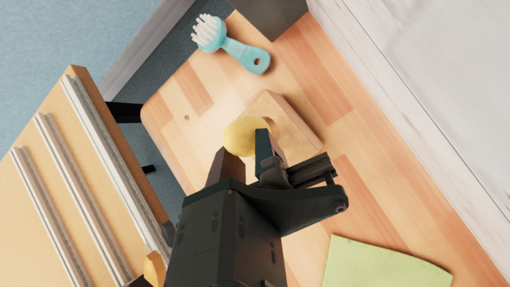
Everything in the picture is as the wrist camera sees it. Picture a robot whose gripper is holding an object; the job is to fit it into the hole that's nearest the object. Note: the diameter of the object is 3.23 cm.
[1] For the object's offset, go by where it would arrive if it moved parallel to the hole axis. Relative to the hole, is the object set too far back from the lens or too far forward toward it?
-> Too far forward toward the lens, 3 mm.

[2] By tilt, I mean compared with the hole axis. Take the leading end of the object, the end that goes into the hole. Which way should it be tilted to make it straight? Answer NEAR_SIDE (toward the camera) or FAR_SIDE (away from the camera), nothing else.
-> NEAR_SIDE

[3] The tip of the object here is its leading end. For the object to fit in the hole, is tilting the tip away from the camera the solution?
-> No

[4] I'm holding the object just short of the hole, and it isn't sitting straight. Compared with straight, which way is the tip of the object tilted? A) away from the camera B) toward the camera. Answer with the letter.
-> A
